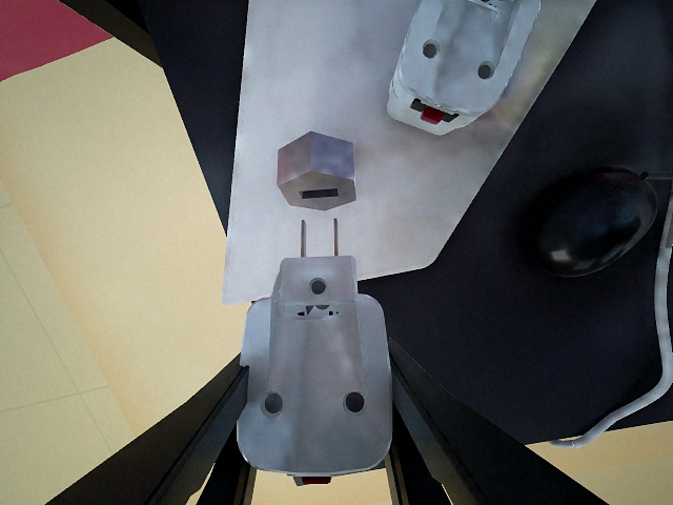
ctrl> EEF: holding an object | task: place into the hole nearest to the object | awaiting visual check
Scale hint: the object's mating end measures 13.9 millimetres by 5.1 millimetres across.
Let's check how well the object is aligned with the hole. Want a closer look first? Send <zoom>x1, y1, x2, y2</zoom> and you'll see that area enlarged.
<zoom>220, 170, 430, 380</zoom>
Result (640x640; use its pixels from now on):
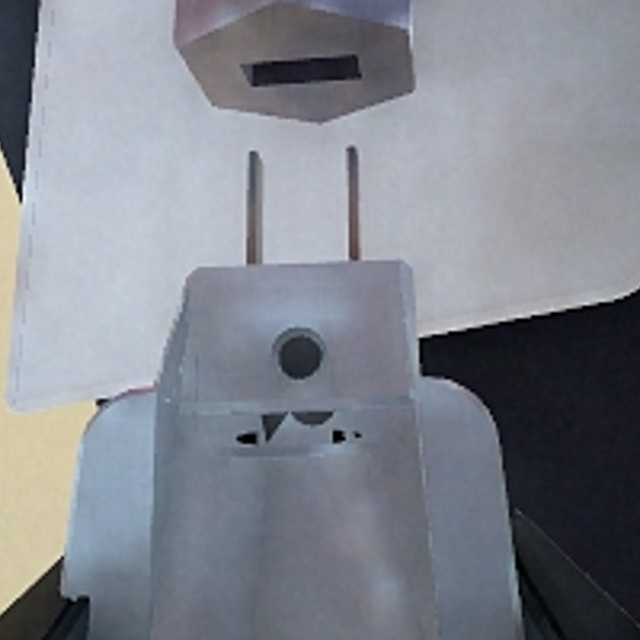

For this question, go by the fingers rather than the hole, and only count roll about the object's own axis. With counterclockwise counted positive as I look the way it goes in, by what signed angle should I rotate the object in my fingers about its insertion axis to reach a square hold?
-6°

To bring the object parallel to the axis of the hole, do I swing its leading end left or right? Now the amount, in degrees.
0°

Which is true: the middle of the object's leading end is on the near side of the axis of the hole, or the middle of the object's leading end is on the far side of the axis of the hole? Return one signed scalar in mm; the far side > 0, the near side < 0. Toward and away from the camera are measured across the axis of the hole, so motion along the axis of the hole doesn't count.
1

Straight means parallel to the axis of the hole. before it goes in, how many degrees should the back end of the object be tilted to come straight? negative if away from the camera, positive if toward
-2°

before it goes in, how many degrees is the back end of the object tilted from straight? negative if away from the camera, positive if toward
+2°

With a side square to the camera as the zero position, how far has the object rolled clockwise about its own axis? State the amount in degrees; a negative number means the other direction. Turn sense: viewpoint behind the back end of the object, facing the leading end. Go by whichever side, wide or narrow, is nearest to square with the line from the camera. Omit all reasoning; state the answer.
-7

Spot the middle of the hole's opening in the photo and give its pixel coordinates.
(302, 71)

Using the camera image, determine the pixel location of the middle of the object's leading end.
(304, 155)

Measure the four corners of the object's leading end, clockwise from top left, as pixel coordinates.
(247, 149), (356, 144), (358, 161), (254, 165)

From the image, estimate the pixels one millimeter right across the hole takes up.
7.5

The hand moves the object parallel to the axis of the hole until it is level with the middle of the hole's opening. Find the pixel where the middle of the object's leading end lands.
(303, 73)

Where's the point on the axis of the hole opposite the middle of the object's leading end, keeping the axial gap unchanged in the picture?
(302, 154)
